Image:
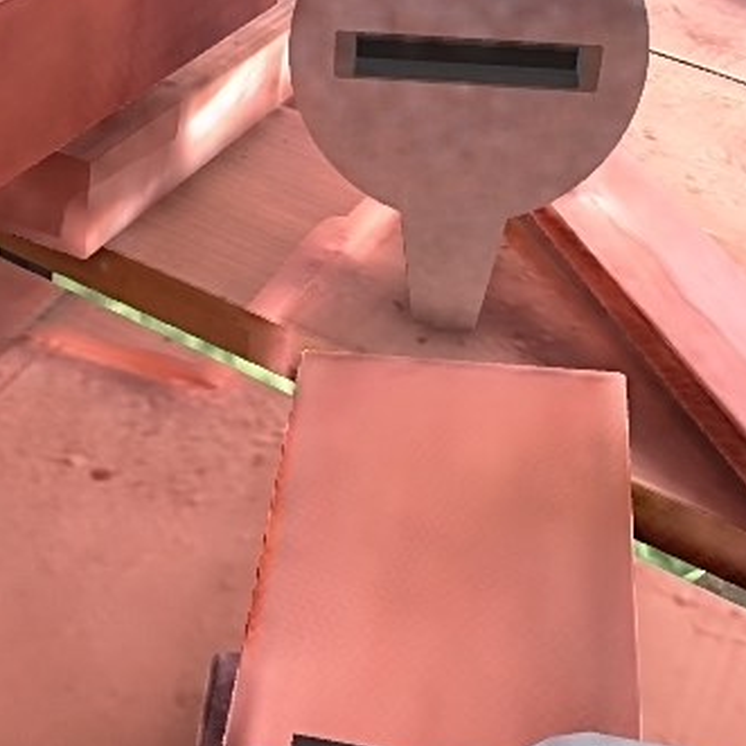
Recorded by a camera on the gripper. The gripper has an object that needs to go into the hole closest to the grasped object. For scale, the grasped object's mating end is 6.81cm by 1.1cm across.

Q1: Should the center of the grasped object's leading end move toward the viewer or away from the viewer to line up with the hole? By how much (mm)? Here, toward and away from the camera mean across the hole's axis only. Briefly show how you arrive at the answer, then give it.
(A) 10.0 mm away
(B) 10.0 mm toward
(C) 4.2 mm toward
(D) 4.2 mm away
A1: Leading end at (460, 379), hole at (466, 61)
Gap along the axis ≈ 162.6 mm
Pushed straight in, it lands at (466, 93)
Its miss has a component of 31.6 px away from the viewer
Scale that way ≈ 3.16 px/mm
Offset = 31.6 / 3.16 = 10.0 mm
Answer: B
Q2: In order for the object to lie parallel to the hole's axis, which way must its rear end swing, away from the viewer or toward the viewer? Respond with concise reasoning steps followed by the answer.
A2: If it were straight, the object would be seen about 33° from end-on
It's seen about 38° from end-on
Its rear end leans 38 - 33 = 5° away from the viewer, so its leading end points toward the viewer
Answer: toward
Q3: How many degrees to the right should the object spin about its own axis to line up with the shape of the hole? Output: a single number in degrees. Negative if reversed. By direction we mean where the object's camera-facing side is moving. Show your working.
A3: Across its leading end, its midline runs from (302, 366) to (621, 391)
Matched to the hole, that would run from (302, 366) to (621, 391)
So it's rolled about 0°
Answer: 0
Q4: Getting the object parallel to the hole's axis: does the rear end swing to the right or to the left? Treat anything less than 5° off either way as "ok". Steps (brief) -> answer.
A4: Leading end at (460, 379)
50 mm back along its center line: (453, 544)
If it were straight, that would be at (458, 527)
The difference has a component of 4.3 px to the left
At about 5.45 px/mm, that's 4.3 / 5.45 = 0.8 mm
Its rear end leans asin(0.8 / 50) = 1° that way, so its leading end points to the right
Answer: ok
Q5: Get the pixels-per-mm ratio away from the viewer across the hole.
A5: 3.2
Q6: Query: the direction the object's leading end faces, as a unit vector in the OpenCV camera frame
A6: [0.10, -0.65, 0.75]
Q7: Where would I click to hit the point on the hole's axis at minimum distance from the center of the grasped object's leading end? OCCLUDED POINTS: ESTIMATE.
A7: (461, 338)
